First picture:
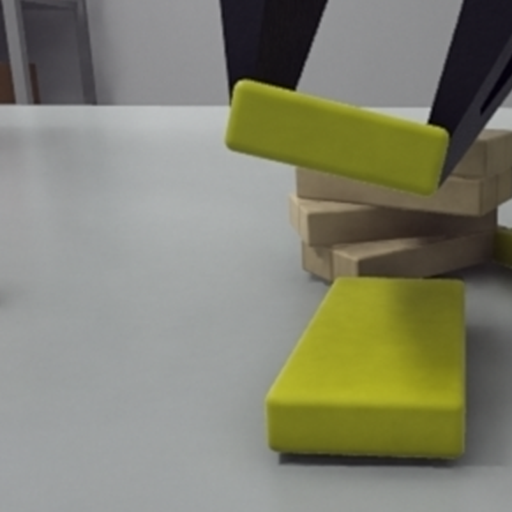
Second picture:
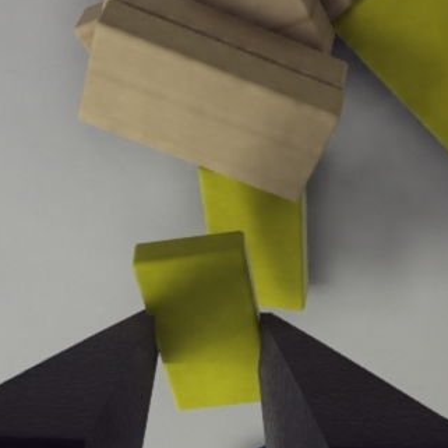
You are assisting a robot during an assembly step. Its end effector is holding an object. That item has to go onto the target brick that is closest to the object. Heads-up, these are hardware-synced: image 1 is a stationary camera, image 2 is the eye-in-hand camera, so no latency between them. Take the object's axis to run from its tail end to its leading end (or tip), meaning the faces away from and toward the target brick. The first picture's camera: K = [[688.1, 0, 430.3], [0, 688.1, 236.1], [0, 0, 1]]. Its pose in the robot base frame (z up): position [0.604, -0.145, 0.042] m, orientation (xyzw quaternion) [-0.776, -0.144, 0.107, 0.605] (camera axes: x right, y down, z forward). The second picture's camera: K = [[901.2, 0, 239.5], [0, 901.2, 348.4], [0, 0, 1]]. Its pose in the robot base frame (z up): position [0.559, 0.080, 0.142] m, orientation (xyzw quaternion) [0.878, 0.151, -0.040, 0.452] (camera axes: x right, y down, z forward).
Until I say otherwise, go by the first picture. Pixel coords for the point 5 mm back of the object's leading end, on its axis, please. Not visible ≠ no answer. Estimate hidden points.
(352, 127)
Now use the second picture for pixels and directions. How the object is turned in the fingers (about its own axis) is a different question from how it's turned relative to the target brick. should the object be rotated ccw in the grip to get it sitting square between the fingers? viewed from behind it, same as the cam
no
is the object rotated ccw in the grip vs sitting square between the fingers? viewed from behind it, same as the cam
yes
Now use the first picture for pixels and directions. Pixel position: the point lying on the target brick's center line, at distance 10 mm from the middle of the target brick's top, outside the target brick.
(382, 252)
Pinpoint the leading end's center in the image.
(343, 165)
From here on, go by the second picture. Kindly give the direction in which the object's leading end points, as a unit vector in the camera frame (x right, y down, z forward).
[-0.01, -0.71, 0.71]
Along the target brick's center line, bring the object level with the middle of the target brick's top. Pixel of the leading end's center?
(230, 241)
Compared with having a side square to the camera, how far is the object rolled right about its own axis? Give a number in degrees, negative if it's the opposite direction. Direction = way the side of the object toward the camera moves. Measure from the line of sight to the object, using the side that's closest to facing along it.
-12
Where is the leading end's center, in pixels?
(208, 315)
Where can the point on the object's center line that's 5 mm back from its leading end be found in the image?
(207, 332)
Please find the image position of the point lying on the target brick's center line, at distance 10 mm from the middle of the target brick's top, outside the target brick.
(243, 279)
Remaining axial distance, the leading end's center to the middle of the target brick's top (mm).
21.2 mm
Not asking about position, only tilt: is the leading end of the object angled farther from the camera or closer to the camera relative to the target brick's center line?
Farther
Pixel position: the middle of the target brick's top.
(252, 246)
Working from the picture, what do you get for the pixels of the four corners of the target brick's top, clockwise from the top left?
(195, 168), (302, 179), (301, 313), (211, 301)
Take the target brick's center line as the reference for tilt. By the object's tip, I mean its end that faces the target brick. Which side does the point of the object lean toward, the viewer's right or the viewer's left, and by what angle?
The viewer's left, 10°
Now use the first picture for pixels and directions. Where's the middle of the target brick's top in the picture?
(383, 324)
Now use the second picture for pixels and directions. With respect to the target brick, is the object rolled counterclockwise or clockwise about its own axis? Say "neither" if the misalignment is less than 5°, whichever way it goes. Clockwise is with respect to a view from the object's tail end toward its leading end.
Counterclockwise
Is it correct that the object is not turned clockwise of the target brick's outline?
Yes
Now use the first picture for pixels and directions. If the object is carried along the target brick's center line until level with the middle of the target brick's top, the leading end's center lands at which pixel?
(347, 321)
